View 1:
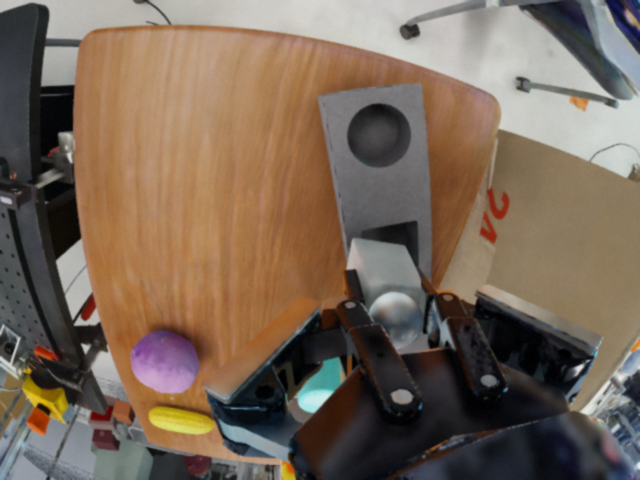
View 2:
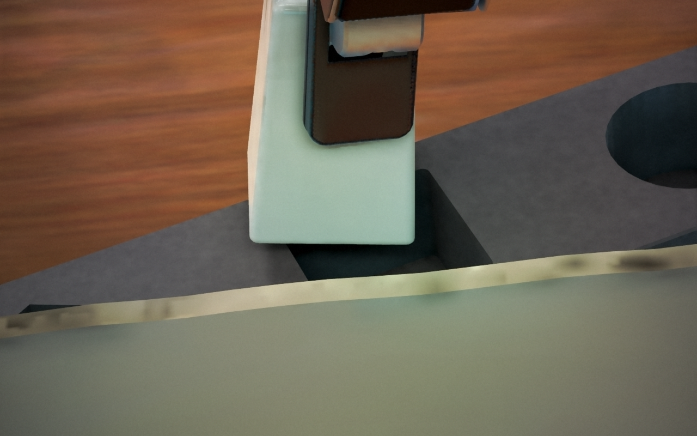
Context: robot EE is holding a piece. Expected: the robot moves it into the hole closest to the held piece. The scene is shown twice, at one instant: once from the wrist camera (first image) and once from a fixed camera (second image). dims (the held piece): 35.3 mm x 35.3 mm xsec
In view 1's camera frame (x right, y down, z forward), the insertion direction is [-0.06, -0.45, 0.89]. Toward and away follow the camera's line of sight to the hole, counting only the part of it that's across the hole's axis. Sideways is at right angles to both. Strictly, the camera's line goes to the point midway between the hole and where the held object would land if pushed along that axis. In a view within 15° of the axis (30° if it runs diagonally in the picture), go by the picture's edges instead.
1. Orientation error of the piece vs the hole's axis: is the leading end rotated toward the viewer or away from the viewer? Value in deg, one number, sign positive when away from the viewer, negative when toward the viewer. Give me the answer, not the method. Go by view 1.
10
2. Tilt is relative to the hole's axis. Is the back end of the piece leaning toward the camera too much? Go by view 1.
Yes
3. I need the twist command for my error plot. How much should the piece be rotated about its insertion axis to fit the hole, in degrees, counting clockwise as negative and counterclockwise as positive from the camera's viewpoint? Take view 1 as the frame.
19°
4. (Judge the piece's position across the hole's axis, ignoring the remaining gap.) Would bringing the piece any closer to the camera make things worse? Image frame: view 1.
No
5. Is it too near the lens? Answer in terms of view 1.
No
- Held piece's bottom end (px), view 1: [373, 266]
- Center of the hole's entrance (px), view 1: [391, 250]
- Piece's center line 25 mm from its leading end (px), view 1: [380, 283]
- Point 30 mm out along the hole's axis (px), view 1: [404, 275]
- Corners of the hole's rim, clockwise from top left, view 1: [360, 230], [417, 220], [418, 268], [366, 279]
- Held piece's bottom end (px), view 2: [328, 198]
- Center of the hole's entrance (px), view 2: [381, 242]
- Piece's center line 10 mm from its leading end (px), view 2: [331, 161]
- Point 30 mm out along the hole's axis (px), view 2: [368, 135]
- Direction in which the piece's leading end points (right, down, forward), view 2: [-0.05, 0.81, 0.58]
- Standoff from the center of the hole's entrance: 4.8 mm
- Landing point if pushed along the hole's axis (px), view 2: [331, 215]
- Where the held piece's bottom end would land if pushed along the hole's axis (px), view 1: [372, 262]
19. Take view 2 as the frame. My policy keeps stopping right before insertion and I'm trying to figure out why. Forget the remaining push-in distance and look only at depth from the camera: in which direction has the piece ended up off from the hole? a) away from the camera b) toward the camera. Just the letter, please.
a
